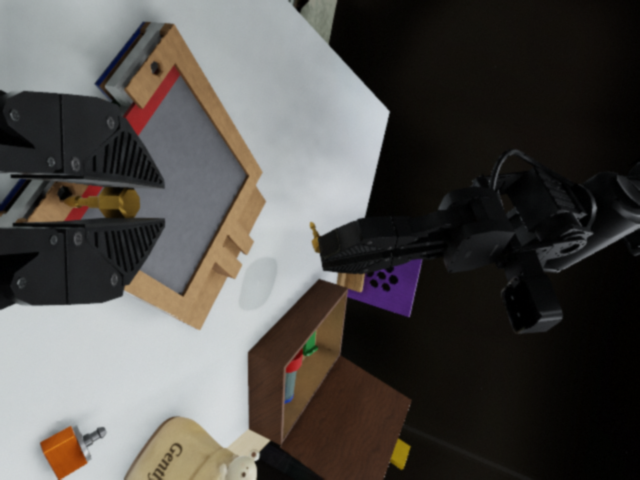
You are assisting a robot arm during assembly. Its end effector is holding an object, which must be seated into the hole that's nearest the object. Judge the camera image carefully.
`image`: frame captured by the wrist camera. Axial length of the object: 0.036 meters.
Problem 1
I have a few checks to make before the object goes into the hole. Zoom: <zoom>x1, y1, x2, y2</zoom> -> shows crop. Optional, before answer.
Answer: <zoom>40, 150, 140, 250</zoom>
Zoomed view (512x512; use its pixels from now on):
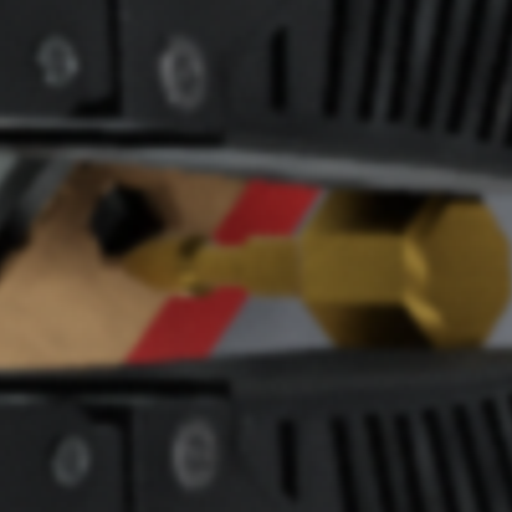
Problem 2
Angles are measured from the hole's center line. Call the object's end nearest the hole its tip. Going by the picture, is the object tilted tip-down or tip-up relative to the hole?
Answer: tip-down
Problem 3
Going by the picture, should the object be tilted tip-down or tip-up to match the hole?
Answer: tip-up
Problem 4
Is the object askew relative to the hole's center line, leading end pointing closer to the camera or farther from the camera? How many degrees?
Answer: closer, 10 degrees
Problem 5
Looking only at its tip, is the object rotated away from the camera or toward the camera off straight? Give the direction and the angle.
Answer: Toward the camera, 10°
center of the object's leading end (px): (130, 264)
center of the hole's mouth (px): (134, 224)
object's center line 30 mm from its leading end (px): (407, 269)
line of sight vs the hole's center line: 36 degrees
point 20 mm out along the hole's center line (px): (276, 268)
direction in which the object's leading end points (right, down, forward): [-0.98, -0.03, 0.17]
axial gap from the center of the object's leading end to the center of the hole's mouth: 2 mm
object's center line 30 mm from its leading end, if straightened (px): (348, 334)
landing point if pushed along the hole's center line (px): (113, 258)
